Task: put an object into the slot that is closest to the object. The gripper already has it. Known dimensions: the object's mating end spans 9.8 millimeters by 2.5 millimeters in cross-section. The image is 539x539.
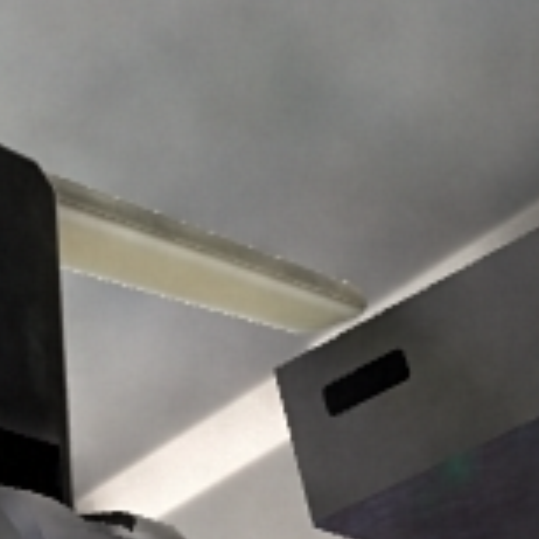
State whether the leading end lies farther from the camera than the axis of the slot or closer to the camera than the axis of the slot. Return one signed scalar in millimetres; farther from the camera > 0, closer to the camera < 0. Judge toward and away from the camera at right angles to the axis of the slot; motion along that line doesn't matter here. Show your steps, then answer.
Leading end at (337, 313), slot at (365, 382)
Gap along the axis ≈ 0.7 mm
Pushed straight in, it lands at (341, 315)
Its miss has a component of 43.2 px farther from the camera
Scale that way ≈ 8.15 px/mm
Offset = 43.2 / 8.15 = 5.3 mm
Answer: 5.3

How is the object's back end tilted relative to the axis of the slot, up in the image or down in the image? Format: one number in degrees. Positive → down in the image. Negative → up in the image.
4

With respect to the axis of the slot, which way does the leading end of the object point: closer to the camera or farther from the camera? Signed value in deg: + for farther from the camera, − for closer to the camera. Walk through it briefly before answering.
If it were straight, the object would be seen about 39° from end-on
It's seen about 31° from end-on
Its back end leans 39 - 31 = 8° closer to the camera, so its leading end points farther from the camera
Answer: 8

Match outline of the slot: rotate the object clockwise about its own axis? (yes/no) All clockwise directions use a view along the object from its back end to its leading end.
no

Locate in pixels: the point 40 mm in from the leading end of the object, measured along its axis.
(101, 237)

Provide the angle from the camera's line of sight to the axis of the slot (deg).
37 degrees

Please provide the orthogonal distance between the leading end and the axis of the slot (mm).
7.4 mm
